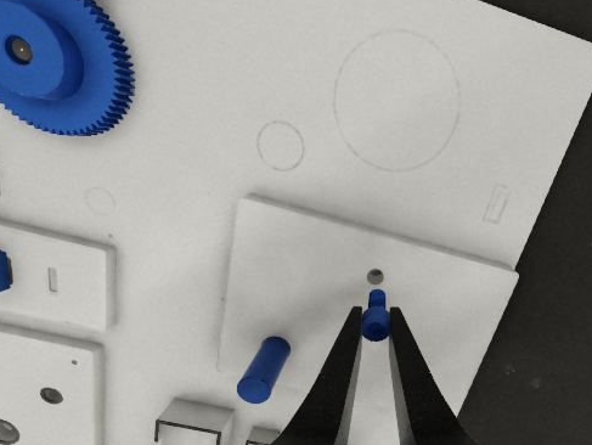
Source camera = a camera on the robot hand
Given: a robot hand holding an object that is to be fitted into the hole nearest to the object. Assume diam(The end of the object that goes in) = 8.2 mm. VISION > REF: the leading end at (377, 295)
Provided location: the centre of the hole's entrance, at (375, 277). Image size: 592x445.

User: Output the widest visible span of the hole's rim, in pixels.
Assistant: 17 px

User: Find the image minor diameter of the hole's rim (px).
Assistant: 15 px

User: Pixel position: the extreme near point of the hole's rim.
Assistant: (375, 269)

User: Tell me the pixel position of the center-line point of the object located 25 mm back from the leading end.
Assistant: (375, 324)

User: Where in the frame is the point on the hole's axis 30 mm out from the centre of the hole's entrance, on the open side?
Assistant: (373, 300)

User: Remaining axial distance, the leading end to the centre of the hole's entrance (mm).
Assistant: 18.1 mm

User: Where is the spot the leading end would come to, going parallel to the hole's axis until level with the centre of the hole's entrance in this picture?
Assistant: (377, 281)

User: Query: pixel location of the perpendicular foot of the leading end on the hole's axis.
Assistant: (374, 290)

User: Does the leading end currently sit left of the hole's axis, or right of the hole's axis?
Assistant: right

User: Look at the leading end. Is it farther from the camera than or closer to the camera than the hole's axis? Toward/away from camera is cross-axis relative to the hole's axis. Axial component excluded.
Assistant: farther

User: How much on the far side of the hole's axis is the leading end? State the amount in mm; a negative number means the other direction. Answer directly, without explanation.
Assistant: 2.6
